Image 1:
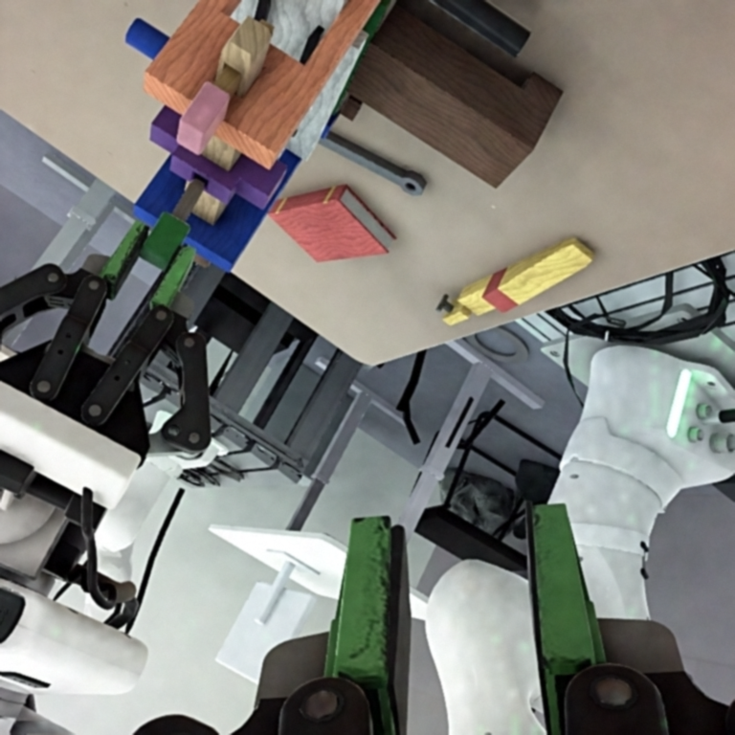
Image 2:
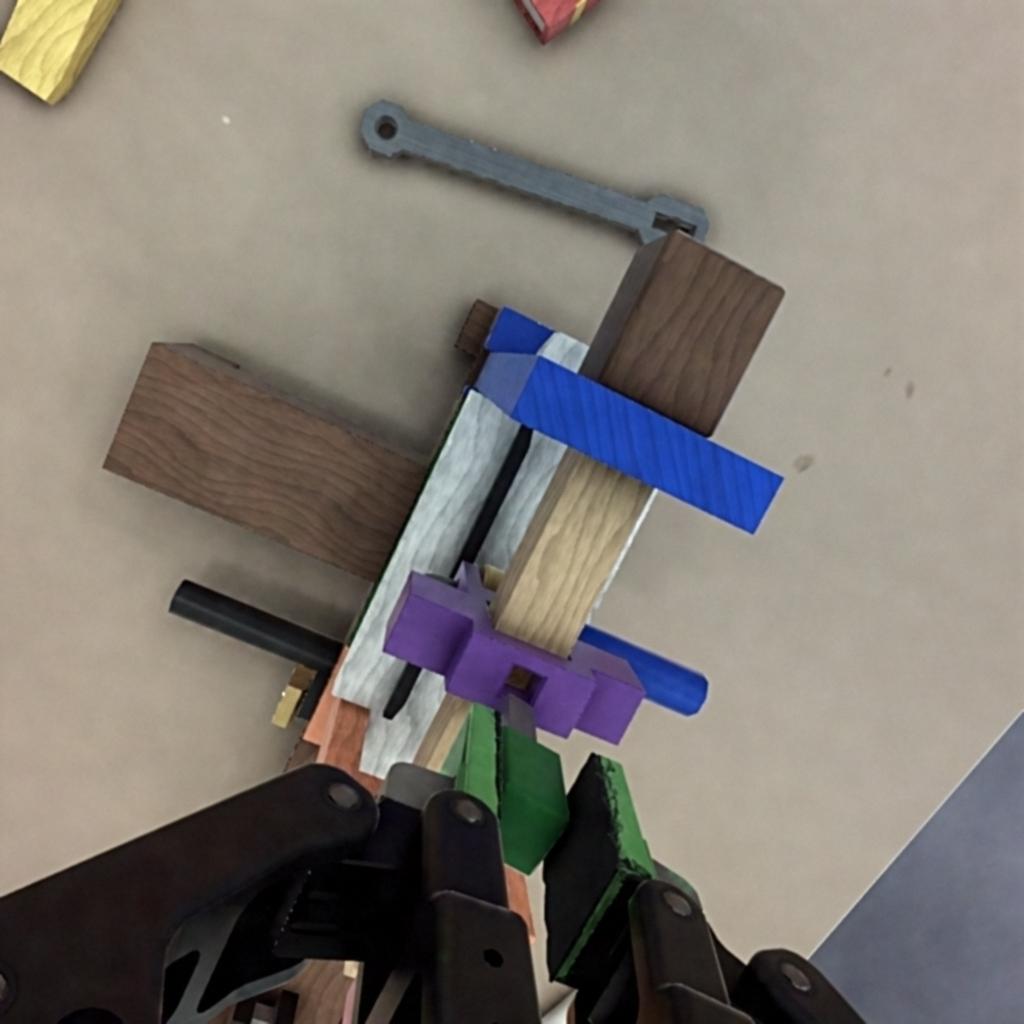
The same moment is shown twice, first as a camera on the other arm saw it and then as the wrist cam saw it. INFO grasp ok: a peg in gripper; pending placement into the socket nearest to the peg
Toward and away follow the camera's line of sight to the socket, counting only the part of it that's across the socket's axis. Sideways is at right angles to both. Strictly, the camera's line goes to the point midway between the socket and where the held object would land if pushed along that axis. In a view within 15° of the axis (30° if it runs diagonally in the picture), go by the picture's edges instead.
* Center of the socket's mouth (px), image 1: (200, 180)
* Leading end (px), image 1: (199, 182)
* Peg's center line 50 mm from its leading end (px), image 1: (155, 256)
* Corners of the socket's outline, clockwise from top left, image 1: (193, 171), (208, 181), (206, 188), (191, 179)
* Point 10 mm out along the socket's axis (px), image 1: (190, 194)
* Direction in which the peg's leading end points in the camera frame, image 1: [0.37, -0.84, 0.39]
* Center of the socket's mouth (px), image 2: (521, 686)
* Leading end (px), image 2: (512, 705)
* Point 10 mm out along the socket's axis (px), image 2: (526, 704)
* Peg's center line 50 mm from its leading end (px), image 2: (517, 827)
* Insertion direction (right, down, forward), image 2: [-0.11, -0.21, 0.97]
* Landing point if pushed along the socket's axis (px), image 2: (511, 699)
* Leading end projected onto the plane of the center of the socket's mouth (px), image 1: (202, 177)
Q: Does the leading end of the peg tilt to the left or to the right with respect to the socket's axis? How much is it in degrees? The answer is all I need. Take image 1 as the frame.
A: Left, 4°
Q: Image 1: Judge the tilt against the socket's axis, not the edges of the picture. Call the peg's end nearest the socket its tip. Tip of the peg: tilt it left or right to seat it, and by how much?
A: Right by 4°
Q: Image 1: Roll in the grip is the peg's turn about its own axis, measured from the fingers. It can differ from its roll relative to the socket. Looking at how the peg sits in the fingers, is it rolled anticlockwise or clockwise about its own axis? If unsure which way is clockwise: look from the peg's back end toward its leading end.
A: Clockwise
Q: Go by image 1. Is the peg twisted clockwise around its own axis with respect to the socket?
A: Yes
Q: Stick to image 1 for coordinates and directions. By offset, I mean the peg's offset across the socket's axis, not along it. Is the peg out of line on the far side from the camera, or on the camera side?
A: On the camera side, 4.3 mm.
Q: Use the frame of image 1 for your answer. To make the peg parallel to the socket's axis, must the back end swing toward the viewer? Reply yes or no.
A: No
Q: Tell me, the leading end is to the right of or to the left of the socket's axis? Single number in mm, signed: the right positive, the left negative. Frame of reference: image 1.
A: 0.3
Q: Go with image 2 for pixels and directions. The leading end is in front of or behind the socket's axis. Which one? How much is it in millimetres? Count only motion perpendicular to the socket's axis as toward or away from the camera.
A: Behind, 2.7 mm
